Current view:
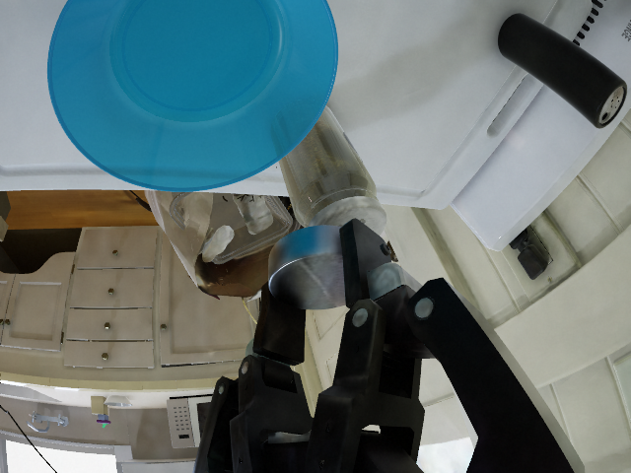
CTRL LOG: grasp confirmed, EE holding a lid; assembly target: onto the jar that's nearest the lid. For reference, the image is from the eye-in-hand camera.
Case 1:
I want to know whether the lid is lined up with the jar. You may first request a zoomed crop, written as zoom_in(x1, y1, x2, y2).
zoom_in(220, 120, 480, 380)
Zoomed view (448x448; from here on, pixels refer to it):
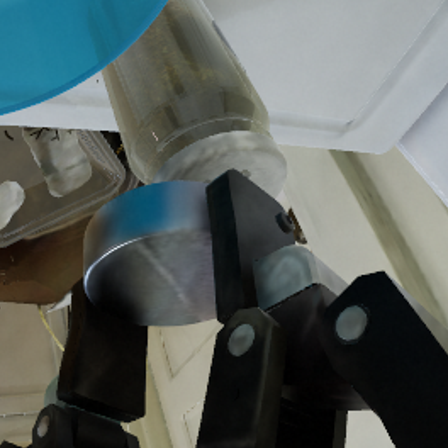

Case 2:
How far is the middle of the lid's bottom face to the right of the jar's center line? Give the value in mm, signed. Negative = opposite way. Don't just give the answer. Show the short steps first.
Leading end at [172, 238], jar at [223, 196]
Gap along the axis ≈ 7.9 mm
Pushed straight on, it lands at [163, 213]
Its miss has a component of 61.6 px to the left
Scale that way ≈ 3.8 px/mm
Offset = 61.6 / 3.8 = 16.2 mm
Answer: -16.2

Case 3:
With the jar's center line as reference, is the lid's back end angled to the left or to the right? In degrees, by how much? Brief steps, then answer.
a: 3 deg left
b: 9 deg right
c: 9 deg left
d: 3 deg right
Leading end at [172, 238]
10 mm back along its center line: [175, 272]
If it were straight, that would be at [183, 272]
The difference has a component of 6.7 px to the left
At about 4.1 px/mm, that's 6.7 / 4.1 = 1.6 mm
Its back end leans asin(1.6 / 10) = 9° that way, so its leading end points to the right
Answer: c

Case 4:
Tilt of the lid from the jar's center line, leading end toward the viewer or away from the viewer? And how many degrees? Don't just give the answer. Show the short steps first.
If it were straight, the lid would be seen about 61° from end-on
It's seen about 54° from end-on
Its back end leans 61 - 54 = 7° toward the viewer, so its leading end points away from the viewer
Answer: Away, 7 deg

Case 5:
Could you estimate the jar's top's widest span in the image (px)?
145 px

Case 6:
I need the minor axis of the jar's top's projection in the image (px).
76 px

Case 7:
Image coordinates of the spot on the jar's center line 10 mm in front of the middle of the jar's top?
[235, 227]

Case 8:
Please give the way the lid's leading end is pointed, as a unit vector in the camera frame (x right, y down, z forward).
[-0.08, -0.76, 0.65]

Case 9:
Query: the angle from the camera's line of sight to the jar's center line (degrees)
58 deg
